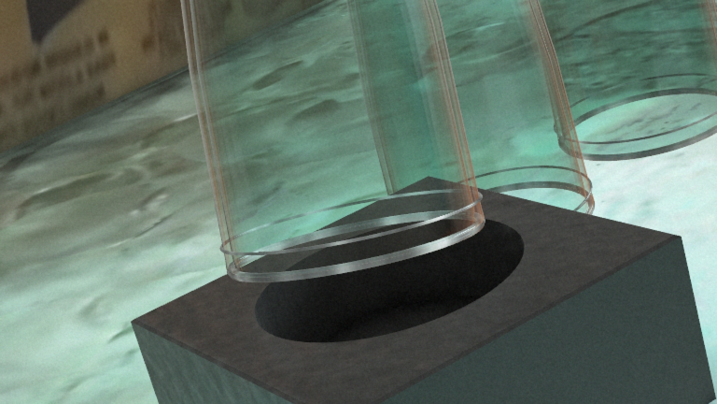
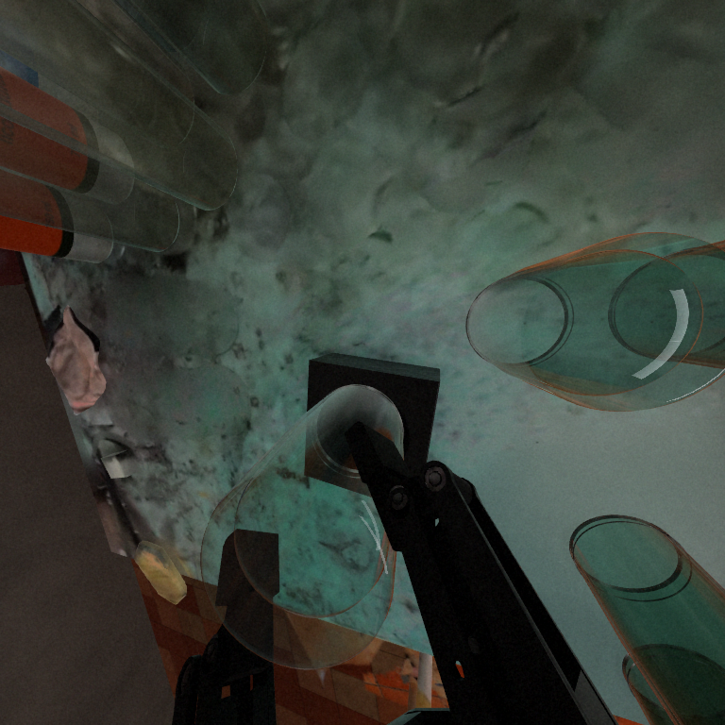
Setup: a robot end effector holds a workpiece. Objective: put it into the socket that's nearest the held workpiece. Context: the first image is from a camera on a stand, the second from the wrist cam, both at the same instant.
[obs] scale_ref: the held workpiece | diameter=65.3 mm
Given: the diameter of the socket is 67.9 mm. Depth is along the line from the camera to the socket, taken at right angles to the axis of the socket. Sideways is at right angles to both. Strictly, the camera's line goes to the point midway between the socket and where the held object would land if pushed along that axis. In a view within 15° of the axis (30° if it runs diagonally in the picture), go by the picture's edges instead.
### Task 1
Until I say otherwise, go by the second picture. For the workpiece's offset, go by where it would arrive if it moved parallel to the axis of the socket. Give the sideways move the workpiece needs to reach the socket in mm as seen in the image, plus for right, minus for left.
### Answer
+6 mm
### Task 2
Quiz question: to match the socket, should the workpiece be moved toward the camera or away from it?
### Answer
Away from it
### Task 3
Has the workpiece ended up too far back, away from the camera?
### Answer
No
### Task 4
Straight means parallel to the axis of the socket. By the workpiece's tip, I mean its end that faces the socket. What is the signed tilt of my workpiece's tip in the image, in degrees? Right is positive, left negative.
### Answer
-5°
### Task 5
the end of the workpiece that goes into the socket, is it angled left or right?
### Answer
left
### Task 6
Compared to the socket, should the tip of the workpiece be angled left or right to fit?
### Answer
Right.
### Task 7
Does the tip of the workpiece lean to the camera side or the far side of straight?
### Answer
It leans to the far side, by 12°.
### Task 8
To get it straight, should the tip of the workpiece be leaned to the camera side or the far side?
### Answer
Lean it 12° to the camera side.
